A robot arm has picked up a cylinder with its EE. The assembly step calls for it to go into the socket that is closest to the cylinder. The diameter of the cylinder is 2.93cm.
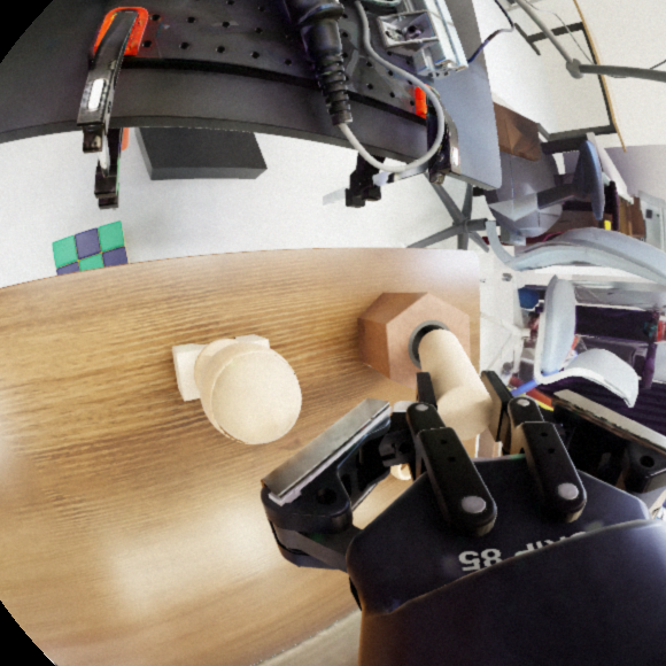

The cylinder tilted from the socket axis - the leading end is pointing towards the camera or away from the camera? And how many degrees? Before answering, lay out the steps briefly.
Leading end at (438, 348)
50 mm back along its center line: (450, 378)
If it were straight, that would be at (480, 361)
The difference has a component of 19.6 px towards the camera
At about 1.41 px/mm, that's 19.6 / 1.41 = 13.9 mm
Its rear end leans asin(13.9 / 50) = 16° that way, so its leading end points away from the camera
=> away, 16°
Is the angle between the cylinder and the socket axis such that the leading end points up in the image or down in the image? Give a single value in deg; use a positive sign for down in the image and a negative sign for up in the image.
-16
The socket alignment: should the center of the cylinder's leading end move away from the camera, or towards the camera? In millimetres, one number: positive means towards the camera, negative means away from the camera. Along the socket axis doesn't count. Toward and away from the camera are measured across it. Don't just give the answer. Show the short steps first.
Leading end at (438, 348), socket at (431, 345)
Gap along the axis ≈ 10.6 mm
Pushed straight in, it lands at (432, 346)
Its miss has a component of 0.5 px away from the camera
Scale that way ≈ 1.18 px/mm
Offset = 0.5 / 1.18 = 0.4 mm
=> 0.4
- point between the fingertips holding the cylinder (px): (453, 387)
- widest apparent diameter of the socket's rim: 43 px
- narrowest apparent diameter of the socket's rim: 37 px
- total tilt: 23°
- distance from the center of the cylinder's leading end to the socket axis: 0.7 mm
